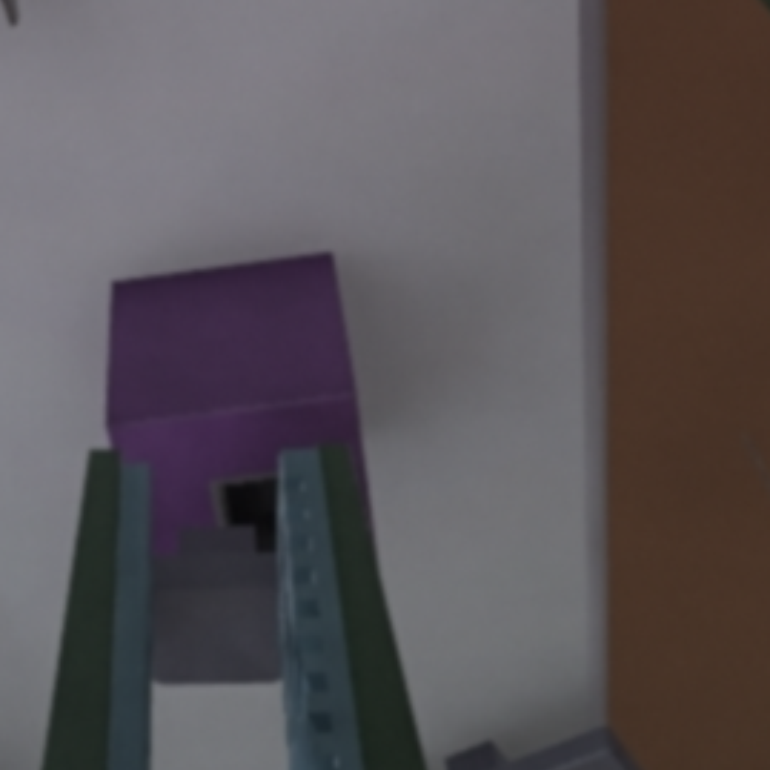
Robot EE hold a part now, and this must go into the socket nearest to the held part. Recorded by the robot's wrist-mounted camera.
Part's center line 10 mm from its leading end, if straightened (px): [219, 628]
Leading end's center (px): [215, 553]
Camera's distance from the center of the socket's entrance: 18.6 cm
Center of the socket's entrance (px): [280, 517]
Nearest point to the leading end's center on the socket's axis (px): [284, 567]

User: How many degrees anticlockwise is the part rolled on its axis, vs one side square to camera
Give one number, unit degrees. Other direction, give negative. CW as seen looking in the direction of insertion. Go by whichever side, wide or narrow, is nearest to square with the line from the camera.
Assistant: -2

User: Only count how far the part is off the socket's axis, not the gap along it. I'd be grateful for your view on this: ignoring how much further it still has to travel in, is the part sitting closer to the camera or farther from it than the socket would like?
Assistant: closer

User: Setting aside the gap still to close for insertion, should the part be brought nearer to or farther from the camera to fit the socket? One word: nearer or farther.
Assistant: farther

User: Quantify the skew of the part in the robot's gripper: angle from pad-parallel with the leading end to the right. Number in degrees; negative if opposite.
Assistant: 0
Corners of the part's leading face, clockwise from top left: [178, 527], [254, 525], [252, 580], [178, 581]
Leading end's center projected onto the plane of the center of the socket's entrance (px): [213, 504]
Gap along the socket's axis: 7.3 mm
